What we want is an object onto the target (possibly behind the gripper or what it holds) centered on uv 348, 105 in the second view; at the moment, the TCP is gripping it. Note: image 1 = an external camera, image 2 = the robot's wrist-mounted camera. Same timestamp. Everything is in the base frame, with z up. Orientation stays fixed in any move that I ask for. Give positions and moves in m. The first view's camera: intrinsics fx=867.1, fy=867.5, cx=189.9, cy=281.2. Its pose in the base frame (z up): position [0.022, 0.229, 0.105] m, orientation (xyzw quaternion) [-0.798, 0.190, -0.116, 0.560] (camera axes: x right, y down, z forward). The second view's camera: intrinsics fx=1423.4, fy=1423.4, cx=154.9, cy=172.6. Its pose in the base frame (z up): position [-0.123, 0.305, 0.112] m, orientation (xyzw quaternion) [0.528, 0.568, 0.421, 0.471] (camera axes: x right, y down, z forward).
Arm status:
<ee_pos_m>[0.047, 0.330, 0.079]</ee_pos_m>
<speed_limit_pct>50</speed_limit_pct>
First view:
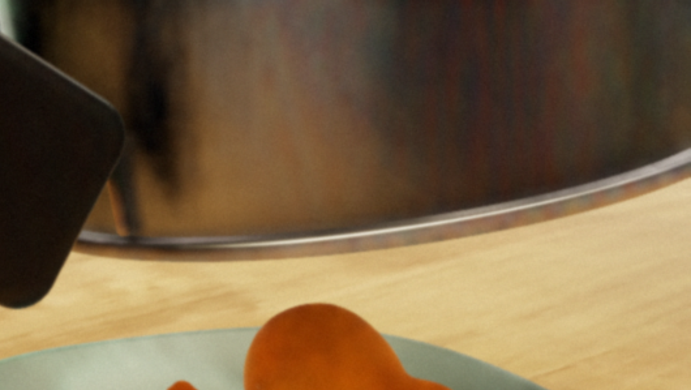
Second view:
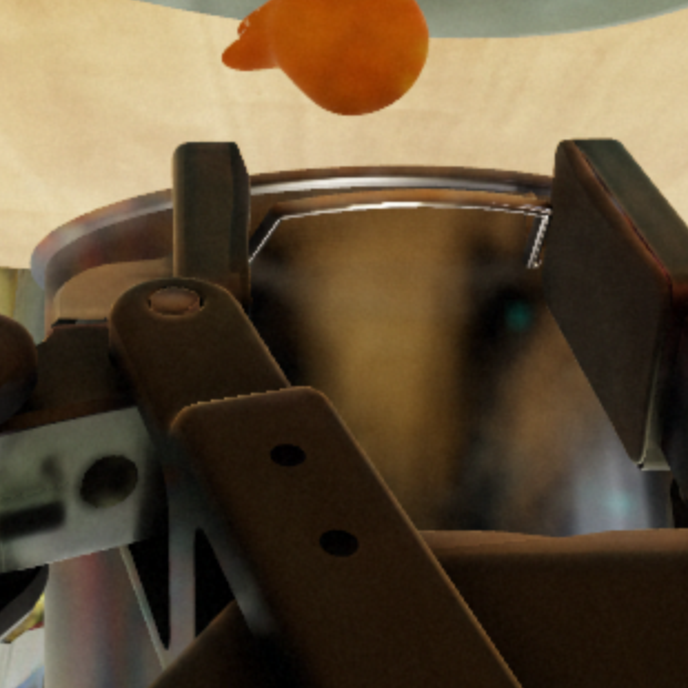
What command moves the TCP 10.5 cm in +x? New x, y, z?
[0.152, 0.330, 0.079]
